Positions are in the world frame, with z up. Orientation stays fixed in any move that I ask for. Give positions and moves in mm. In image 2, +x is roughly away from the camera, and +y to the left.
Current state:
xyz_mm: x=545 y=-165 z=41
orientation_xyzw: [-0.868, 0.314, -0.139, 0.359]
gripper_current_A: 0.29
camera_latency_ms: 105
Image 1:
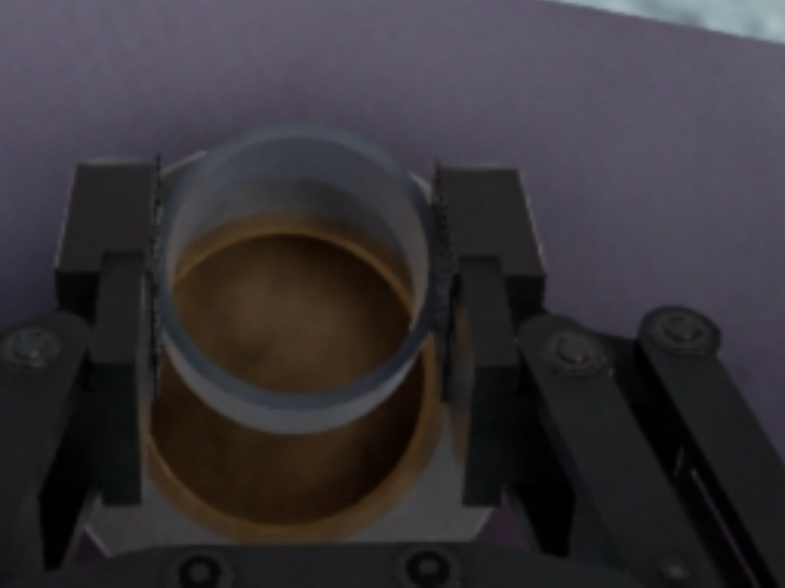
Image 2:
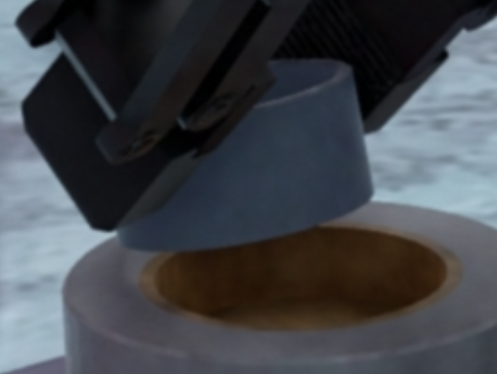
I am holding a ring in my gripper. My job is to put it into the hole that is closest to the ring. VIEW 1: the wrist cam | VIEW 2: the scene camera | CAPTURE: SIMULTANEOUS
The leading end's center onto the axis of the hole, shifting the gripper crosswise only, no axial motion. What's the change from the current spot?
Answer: x=-6 y=-6 z=0
